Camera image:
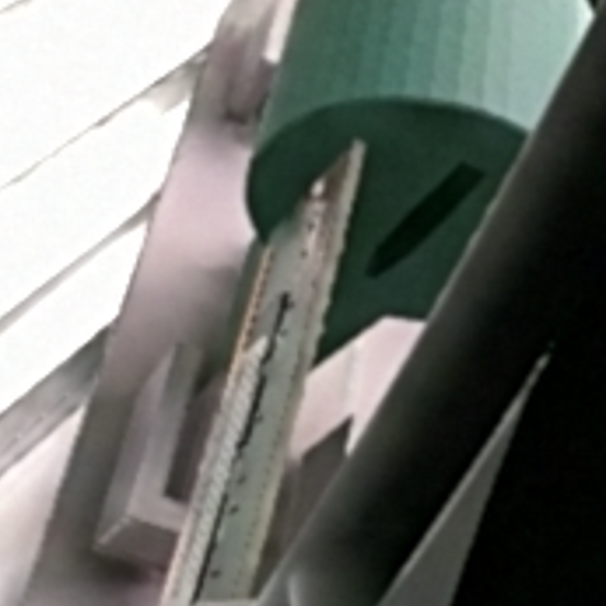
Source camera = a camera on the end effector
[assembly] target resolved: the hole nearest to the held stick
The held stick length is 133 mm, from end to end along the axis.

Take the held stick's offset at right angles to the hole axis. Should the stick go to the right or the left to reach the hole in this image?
The right
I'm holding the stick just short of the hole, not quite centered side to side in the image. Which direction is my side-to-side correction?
Rightward.
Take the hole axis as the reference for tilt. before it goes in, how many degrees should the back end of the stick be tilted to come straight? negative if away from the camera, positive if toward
+6°
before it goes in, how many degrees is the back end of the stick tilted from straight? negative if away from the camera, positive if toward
-6°
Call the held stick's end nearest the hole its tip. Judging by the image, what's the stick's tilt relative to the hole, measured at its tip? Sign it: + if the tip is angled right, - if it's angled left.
2°
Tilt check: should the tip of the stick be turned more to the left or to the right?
left
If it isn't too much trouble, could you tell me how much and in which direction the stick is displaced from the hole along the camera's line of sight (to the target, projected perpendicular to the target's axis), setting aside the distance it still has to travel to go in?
6.4 mm toward the camera
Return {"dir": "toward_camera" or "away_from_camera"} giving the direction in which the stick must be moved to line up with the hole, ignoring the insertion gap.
{"dir": "away_from_camera"}
